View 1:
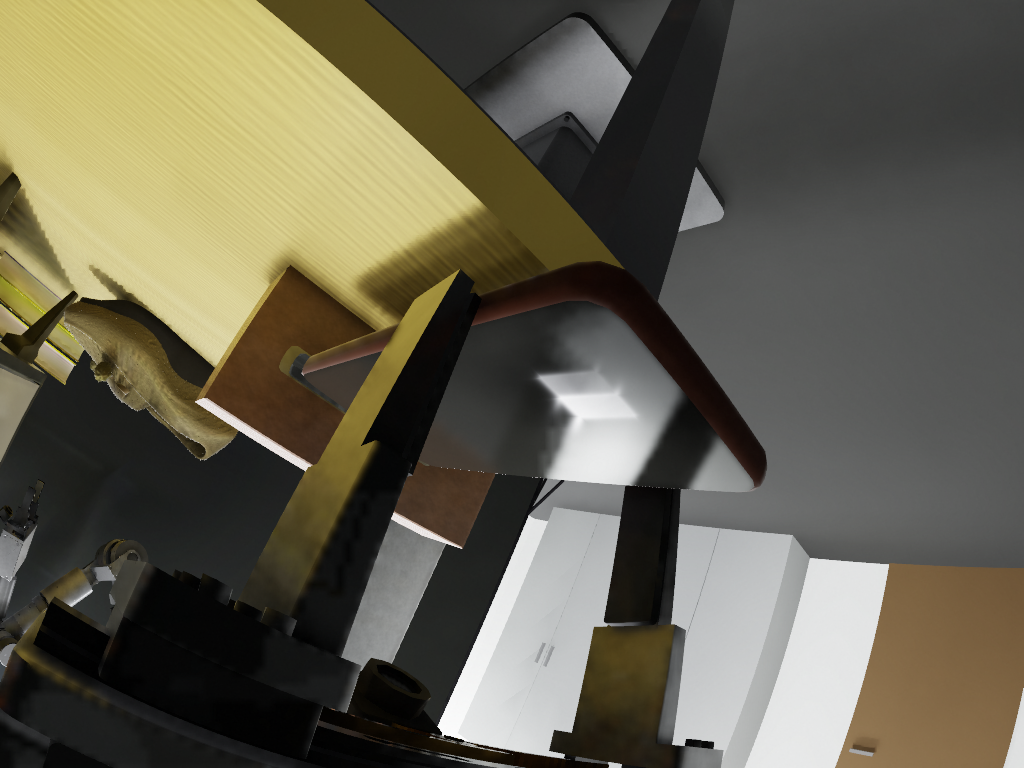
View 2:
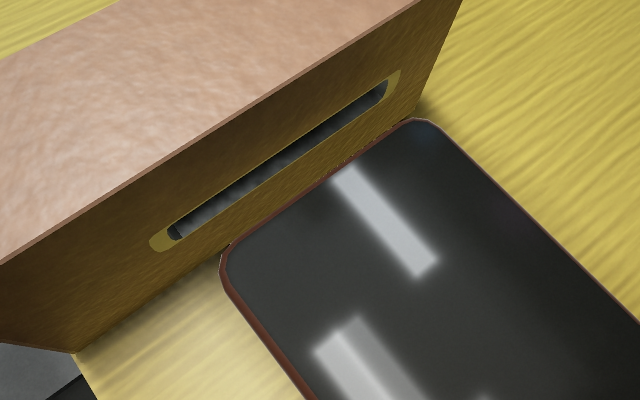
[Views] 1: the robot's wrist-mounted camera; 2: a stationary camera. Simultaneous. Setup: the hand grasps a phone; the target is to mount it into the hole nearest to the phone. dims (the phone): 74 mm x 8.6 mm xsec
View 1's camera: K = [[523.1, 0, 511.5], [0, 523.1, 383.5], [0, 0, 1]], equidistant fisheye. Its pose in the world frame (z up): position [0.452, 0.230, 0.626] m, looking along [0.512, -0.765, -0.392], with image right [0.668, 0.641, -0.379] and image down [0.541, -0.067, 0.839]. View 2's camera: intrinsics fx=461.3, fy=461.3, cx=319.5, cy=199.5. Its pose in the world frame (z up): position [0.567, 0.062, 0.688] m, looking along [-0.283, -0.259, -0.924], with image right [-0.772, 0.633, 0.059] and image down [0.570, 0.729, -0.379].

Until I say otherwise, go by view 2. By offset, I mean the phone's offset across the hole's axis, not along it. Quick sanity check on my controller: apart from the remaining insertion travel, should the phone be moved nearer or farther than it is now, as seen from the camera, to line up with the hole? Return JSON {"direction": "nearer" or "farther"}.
{"direction": "farther"}

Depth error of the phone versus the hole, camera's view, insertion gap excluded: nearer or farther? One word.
nearer

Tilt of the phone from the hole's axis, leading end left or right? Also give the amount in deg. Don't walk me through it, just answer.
0°

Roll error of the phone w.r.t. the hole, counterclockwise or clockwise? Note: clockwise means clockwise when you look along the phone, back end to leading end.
Clockwise

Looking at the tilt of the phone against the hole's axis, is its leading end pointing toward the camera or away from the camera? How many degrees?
0°

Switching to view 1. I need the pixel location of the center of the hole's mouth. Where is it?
[363, 409]

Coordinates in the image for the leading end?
[369, 415]

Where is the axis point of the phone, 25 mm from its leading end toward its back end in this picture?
[395, 414]

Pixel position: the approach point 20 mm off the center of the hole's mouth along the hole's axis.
[382, 408]

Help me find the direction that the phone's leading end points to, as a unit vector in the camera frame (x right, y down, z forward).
[-0.64, 0.07, 0.77]

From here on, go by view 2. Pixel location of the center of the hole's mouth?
[287, 156]

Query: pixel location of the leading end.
[320, 180]

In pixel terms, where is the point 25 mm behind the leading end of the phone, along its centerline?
[382, 251]

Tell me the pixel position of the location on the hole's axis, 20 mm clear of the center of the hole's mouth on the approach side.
[332, 208]

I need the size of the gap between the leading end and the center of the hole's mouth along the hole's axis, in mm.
12.9 mm

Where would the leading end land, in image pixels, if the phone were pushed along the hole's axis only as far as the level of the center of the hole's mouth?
[290, 147]

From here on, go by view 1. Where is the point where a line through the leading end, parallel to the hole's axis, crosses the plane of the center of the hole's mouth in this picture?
[357, 415]

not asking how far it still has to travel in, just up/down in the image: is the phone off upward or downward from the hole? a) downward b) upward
a

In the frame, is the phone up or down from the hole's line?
It's down from the line in the frame.
